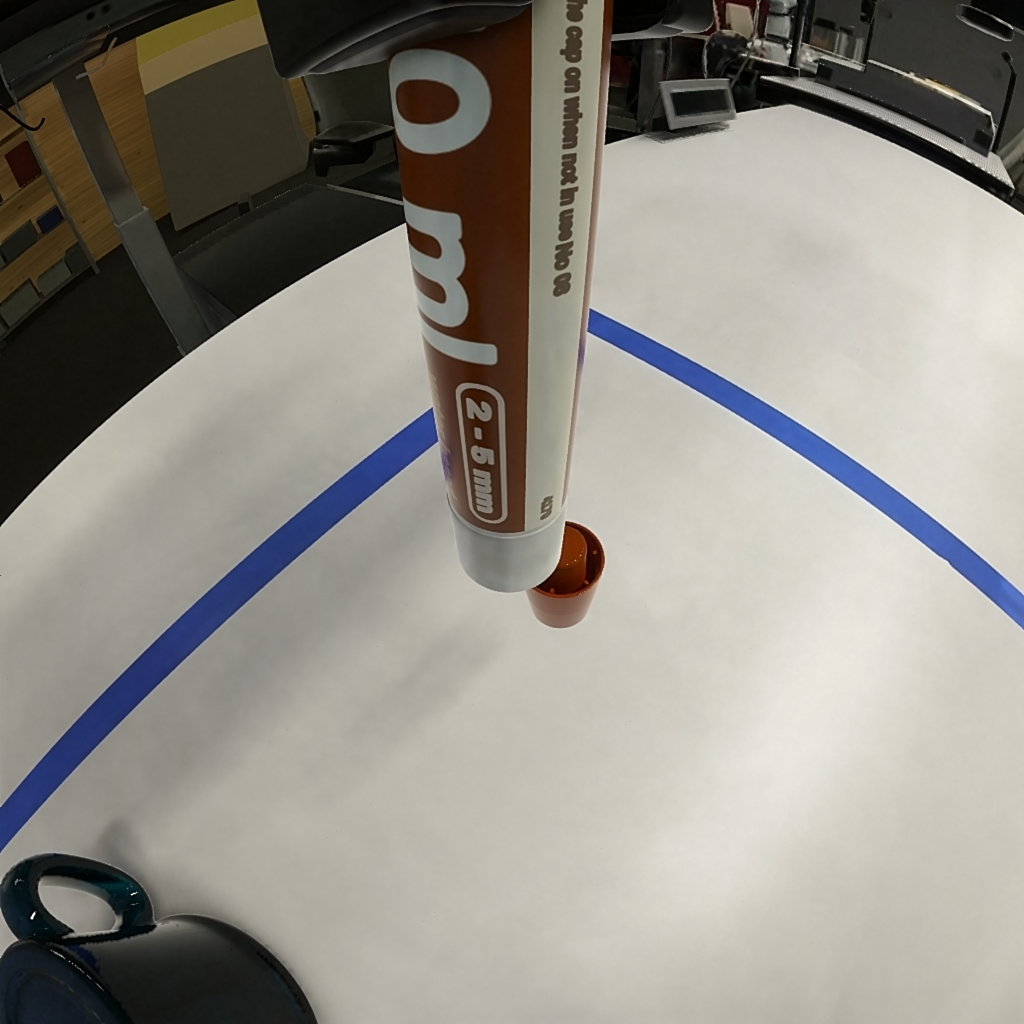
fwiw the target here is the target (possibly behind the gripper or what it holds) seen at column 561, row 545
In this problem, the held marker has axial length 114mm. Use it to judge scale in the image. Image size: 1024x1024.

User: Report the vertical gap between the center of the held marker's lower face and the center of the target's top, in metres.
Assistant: 0.013 m
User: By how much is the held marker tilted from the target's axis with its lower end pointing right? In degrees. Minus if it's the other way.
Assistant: -4
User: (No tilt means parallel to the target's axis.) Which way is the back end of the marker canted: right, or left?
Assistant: It's canted right.
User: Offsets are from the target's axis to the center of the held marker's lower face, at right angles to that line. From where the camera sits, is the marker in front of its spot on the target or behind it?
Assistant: in front
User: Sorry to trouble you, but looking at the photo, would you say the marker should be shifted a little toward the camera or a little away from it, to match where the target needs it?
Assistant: away
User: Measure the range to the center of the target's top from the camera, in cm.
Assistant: 10.1 cm
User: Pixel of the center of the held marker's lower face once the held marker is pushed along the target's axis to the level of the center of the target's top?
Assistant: (514, 580)
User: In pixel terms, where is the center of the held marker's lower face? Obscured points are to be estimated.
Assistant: (509, 547)
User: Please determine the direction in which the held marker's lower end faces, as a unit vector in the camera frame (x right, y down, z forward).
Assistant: [0.01, 0.59, 0.81]
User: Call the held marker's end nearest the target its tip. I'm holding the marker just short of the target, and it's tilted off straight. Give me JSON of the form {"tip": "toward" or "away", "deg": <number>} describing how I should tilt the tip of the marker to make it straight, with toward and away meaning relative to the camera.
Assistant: {"tip": "away", "deg": 3}
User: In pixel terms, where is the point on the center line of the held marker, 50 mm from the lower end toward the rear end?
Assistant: (503, 270)
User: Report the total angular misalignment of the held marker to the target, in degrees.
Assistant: 5°
